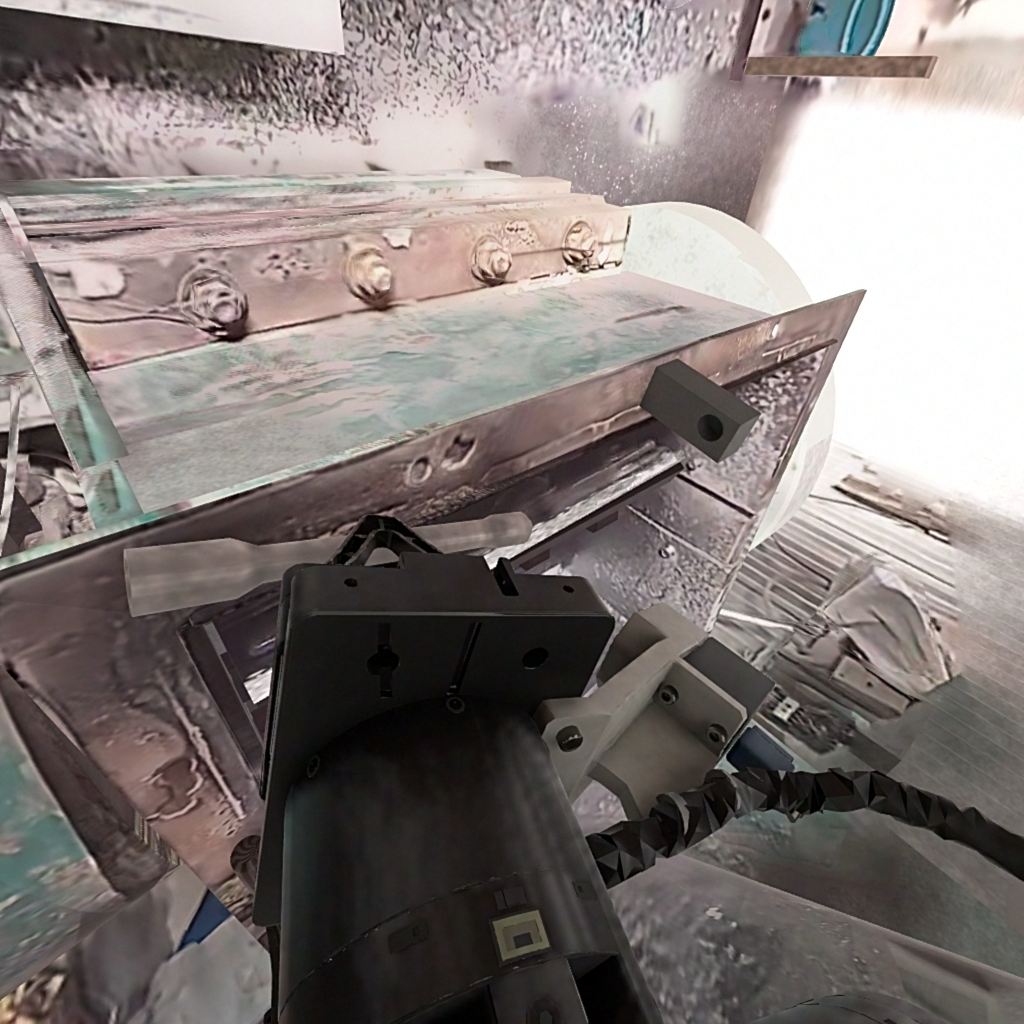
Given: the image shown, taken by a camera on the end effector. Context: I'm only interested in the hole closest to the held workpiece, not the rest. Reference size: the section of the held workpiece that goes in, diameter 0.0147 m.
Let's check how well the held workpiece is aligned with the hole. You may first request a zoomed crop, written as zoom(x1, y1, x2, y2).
zoom(370, 330, 790, 750)
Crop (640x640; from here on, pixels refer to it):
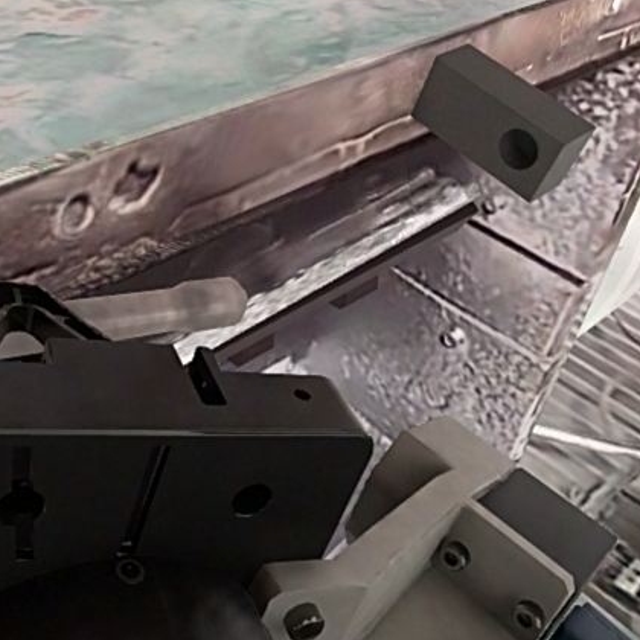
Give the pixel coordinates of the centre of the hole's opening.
(518,149)
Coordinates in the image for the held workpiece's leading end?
(236,300)
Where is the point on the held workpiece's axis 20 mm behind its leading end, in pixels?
(184,307)
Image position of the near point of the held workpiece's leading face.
(249,294)
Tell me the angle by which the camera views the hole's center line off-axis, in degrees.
35
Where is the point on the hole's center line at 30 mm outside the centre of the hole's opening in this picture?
(475,172)
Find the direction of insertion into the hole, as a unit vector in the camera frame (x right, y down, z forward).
[0.75, -0.38, 0.54]
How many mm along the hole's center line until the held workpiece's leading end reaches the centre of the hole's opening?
155.9 mm
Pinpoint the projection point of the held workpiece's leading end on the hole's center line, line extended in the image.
(236,301)
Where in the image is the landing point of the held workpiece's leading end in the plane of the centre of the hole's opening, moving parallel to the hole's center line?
(518,148)
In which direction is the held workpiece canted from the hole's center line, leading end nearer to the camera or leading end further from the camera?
Further
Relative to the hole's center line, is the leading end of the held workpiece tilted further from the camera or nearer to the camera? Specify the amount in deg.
10 deg further
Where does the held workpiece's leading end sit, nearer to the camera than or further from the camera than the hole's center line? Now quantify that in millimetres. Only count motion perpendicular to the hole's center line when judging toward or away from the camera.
0.2 mm nearer
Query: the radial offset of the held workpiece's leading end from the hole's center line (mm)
0.3
